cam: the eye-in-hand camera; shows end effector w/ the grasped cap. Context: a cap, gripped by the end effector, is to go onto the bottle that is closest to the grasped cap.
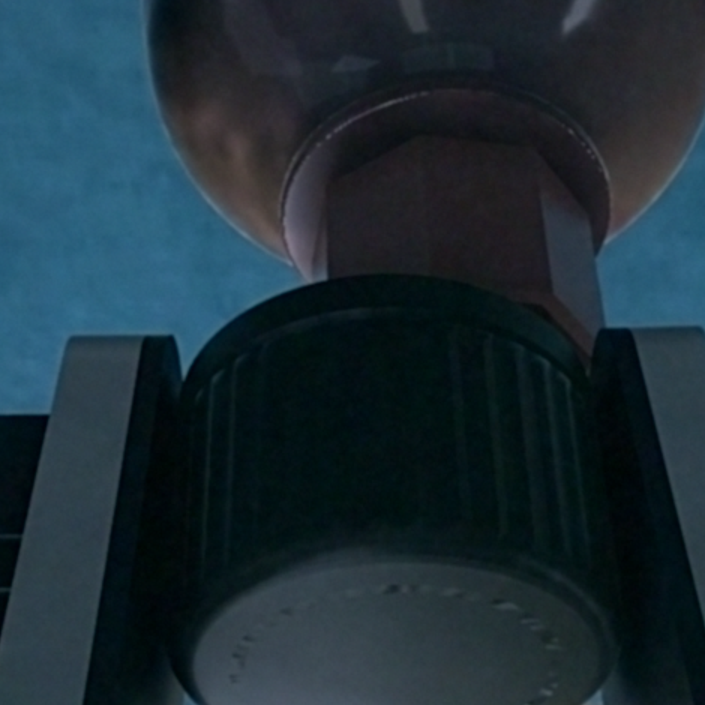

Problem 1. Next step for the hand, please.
Tilt the cap's rear end 2.5 degrees further from the camera, pivoting on its leading end. Move the cap 5.7 mm to the right and 11.1 mm further from the camera. Then slide it straight on.
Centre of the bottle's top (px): (458, 381)
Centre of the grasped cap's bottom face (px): (387, 425)
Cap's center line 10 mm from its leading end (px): (392, 542)
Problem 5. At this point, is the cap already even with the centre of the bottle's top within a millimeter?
No
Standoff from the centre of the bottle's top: 12.0 mm
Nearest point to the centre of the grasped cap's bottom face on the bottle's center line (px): (466, 503)
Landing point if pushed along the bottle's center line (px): (383, 297)
